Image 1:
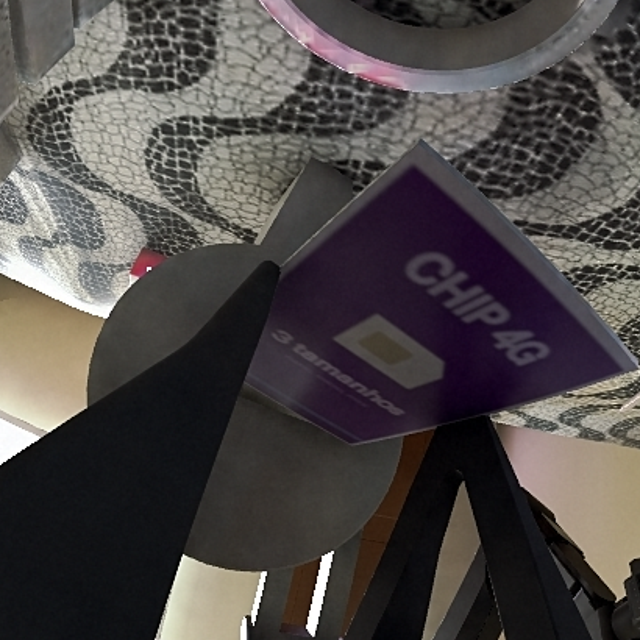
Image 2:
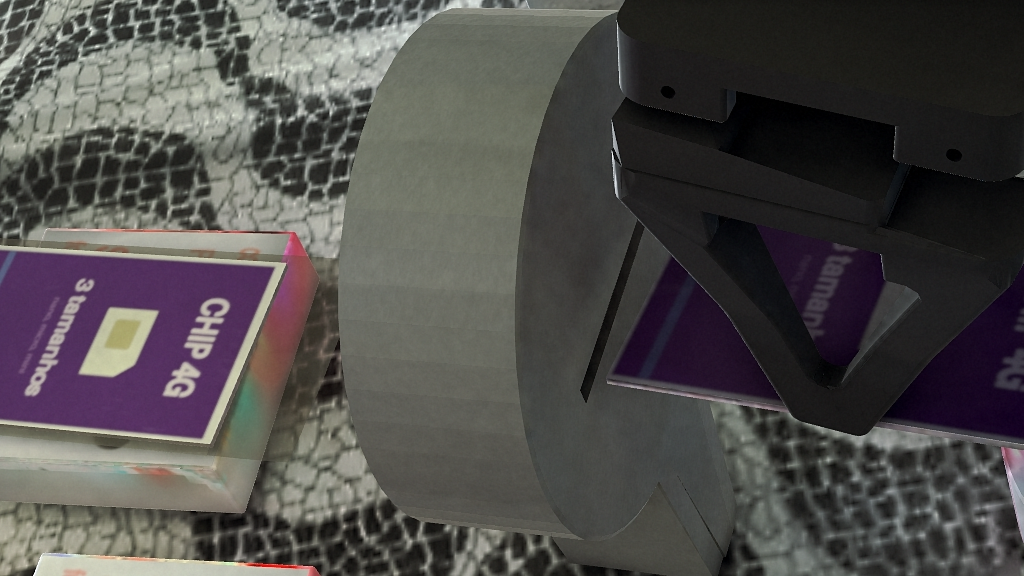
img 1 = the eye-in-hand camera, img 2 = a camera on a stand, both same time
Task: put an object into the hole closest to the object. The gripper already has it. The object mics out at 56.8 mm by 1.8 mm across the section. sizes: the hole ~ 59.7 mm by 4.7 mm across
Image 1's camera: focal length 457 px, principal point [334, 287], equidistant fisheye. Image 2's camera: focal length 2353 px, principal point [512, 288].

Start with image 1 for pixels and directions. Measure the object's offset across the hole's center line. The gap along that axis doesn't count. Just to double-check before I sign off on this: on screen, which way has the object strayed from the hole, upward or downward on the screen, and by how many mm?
Downward, 2.2 mm

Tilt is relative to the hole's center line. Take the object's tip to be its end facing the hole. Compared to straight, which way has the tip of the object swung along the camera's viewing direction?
Toward the camera

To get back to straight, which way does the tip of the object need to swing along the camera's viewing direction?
Away from the camera

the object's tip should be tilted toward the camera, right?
no

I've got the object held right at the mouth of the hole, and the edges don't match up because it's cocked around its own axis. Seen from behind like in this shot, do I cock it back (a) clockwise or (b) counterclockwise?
b

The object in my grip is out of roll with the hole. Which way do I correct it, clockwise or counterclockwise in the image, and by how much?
Counterclockwise, by 10°.
